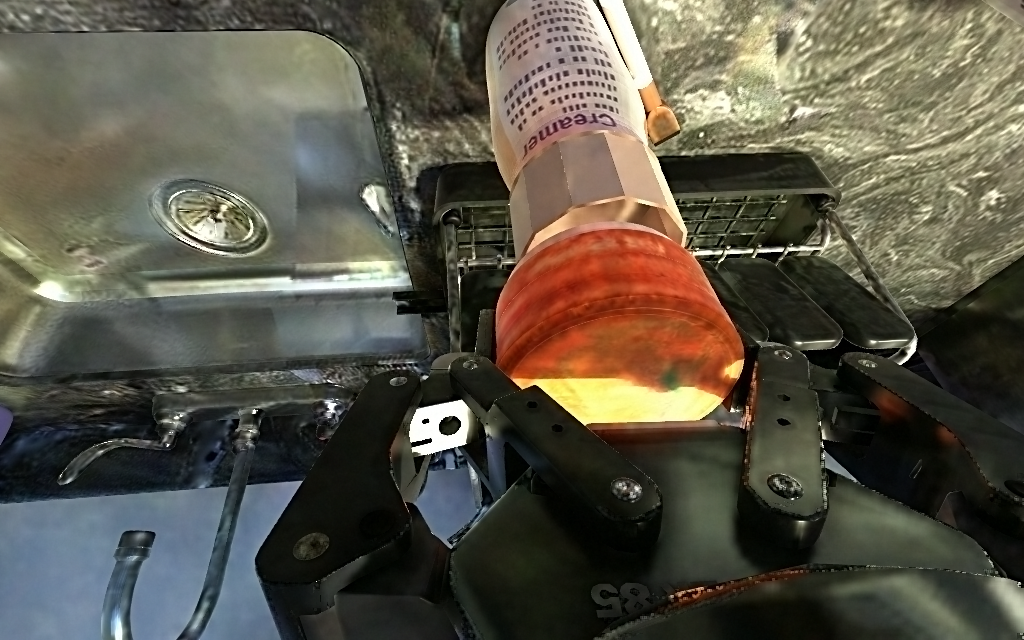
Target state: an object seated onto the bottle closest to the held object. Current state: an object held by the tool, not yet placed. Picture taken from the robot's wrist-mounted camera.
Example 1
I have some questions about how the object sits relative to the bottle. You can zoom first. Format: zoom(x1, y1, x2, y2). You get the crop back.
zoom(400, 100, 740, 440)
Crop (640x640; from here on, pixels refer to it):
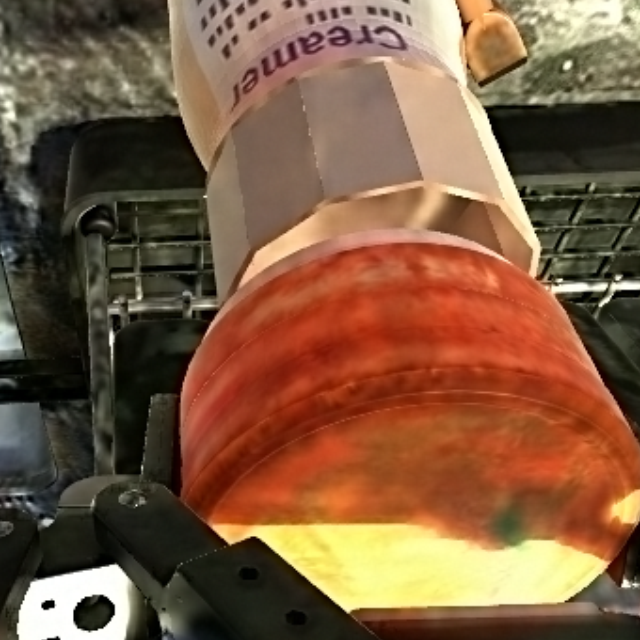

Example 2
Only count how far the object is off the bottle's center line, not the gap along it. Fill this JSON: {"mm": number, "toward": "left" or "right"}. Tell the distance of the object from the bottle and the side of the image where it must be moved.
{"mm": 4.9, "toward": "right"}

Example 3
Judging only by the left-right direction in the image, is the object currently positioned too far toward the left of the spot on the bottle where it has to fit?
Yes

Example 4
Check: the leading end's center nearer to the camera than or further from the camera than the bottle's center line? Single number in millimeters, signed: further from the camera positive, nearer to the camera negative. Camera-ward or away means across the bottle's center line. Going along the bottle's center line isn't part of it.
-4.4

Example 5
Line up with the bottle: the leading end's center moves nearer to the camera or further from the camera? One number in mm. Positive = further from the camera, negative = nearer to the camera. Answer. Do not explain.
4.4

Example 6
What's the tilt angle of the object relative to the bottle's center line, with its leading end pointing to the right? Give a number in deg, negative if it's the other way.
0

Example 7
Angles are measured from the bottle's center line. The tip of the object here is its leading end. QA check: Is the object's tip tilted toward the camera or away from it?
The tip is tilted 11° away from the camera.

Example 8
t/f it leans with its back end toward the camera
true
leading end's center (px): (368, 378)
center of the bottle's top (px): (377, 306)
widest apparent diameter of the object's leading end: 364 px
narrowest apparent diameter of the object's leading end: 256 px
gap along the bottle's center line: 19.9 mm
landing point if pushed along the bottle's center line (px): (349, 298)
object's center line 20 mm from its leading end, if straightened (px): (390, 470)
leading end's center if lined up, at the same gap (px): (397, 384)
